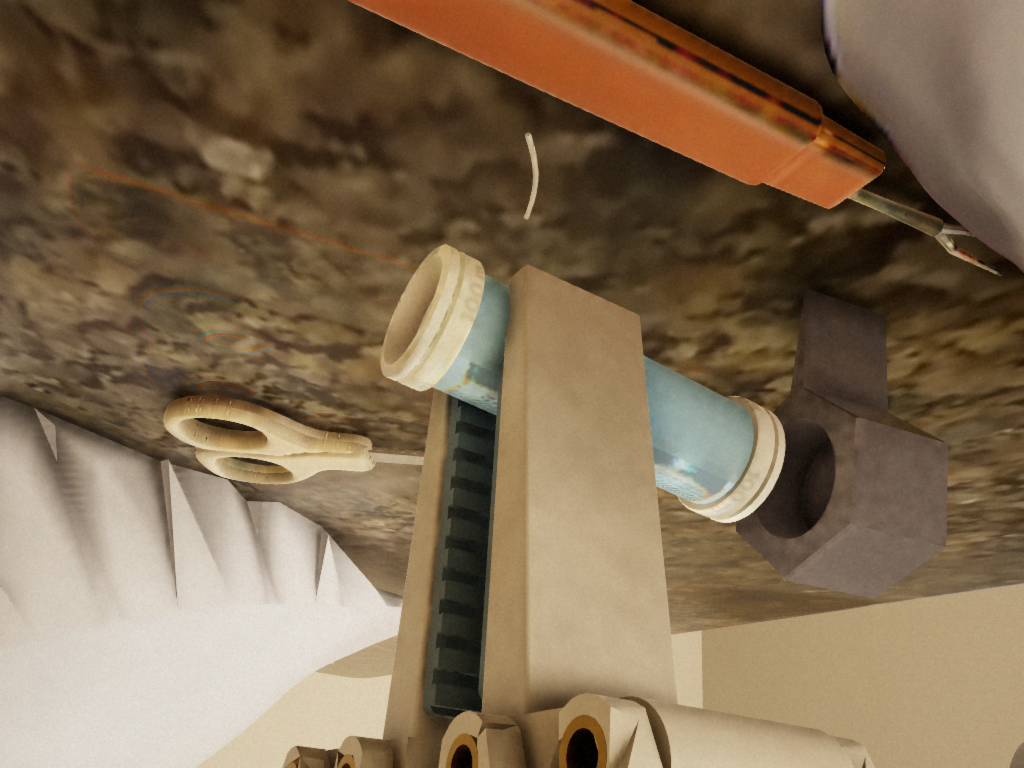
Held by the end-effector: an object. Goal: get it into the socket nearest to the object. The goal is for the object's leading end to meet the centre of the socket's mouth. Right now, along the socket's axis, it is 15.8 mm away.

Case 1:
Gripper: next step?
Tilt the object's tail end 9° toward the bottom of the picture and 4° away from the viewer, pivoting on its leading end. Shift the object 7 mm away from the viewer. Then push it straight in.
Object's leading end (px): (739, 465)
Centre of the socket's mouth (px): (791, 478)
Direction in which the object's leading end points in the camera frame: [0.84, 0.39, 0.37]
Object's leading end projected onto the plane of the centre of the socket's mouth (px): (817, 485)
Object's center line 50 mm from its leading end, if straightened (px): (454, 391)
